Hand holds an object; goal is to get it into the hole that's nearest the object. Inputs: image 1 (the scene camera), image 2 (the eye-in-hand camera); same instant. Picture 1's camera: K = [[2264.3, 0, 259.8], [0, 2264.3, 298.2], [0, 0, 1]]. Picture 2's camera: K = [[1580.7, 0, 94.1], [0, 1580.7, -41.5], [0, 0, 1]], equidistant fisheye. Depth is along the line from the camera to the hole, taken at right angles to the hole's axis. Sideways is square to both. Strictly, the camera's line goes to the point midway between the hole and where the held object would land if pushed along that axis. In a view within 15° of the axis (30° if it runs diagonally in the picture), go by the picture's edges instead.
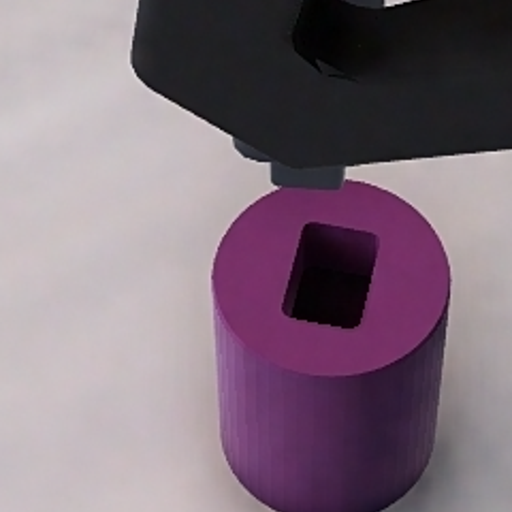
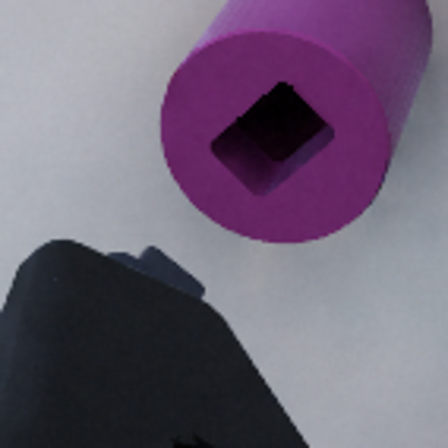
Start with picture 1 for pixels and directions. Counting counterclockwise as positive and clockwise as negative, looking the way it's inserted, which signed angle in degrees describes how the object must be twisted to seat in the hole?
-7°
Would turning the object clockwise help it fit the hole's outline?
Yes.
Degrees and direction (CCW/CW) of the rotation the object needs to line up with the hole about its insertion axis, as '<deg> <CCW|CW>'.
7 CW
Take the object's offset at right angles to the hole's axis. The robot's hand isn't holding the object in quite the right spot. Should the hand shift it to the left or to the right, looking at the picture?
It should shift it to the right.
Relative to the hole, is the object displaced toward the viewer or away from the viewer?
Toward the viewer
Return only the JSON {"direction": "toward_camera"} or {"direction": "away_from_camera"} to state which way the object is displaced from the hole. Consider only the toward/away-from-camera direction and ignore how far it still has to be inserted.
{"direction": "toward_camera"}
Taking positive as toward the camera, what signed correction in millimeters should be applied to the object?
-4 mm
